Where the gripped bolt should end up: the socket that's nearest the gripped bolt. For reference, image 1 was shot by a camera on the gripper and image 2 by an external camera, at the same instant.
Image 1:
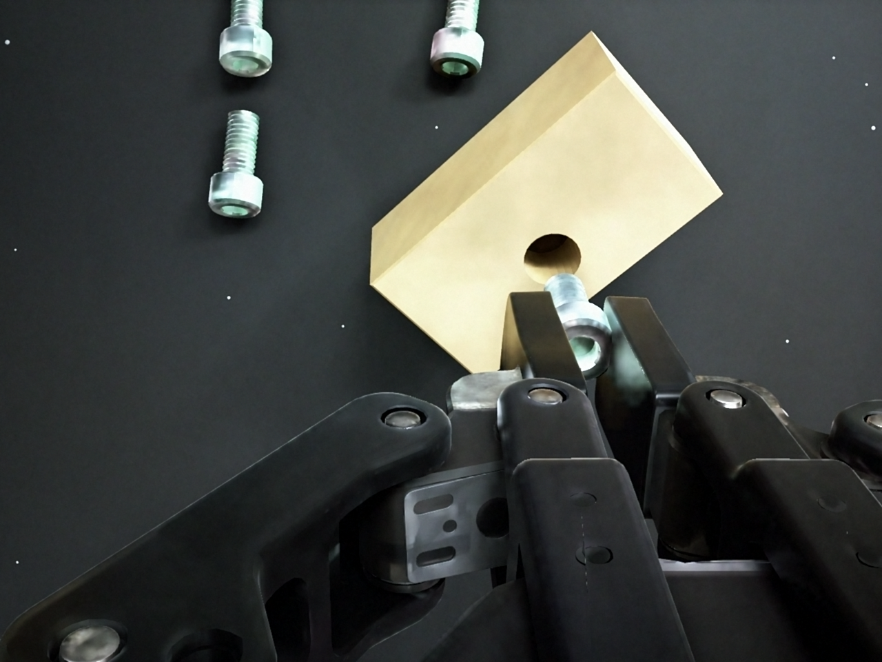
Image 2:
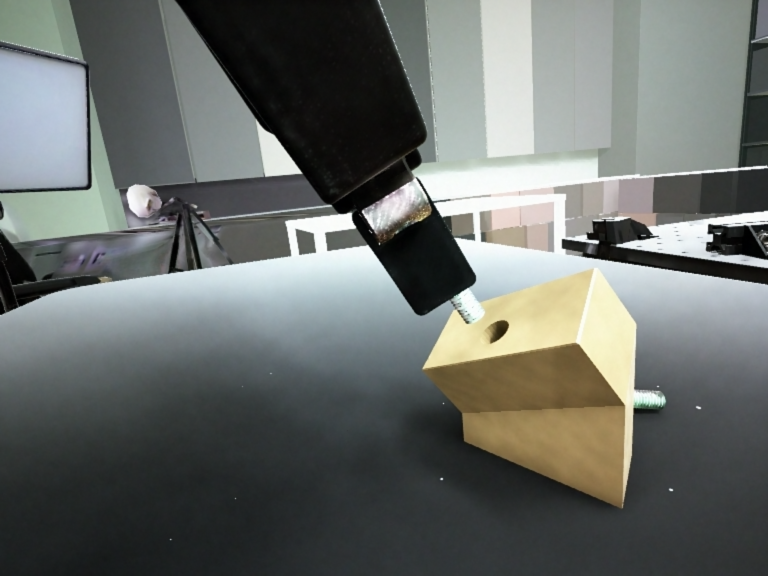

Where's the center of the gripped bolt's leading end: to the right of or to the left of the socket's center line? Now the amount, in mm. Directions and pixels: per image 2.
1.7 mm left
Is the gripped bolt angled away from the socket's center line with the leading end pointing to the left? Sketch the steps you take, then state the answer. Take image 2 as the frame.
Leading end at (474, 316)
10 mm back along its center line: (458, 293)
If it were straight, that would be at (456, 295)
The difference has a component of 2.3 px to the right
At about 3.09 px/mm, that's 2.3 / 3.09 = 0.7 mm
Its back end leans asin(0.7 / 10) = 4° that way, so its leading end points to the left
Answer: yes
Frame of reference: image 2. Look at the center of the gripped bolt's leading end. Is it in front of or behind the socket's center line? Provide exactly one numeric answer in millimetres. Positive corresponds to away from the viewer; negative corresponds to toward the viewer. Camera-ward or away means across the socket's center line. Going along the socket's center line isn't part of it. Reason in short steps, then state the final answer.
Image 2: leading end at (474, 316), socket at (494, 332)
Image 1: leading end at (563, 291), socket at (552, 259)
Let g be the gap along the axis, d the offset away from image 2's camera, and s the offset to the right in image 2
s ≈ -1.7 mm
In image 2 it looks 7.8 mm out along the axis: 0.87 g + 0.5 d = 7.8
In image 1 it looks 0.3 mm across the axis (right is positive): -0.93 d + 0.37 s = 0.3
Solving: g = 9.5 mm, d = -1.0 mm
Answer: -1.0
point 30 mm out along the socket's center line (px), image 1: (577, 342)
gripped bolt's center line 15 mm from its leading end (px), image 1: (573, 328)
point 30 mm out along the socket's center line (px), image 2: (441, 267)
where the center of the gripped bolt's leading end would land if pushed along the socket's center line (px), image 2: (491, 336)
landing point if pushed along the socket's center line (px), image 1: (556, 267)
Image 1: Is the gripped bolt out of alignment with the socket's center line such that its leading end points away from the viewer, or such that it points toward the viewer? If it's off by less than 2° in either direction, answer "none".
away
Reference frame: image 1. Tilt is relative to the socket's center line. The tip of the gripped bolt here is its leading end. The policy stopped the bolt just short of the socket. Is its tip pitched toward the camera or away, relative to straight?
Its tip is pitched away from the camera.
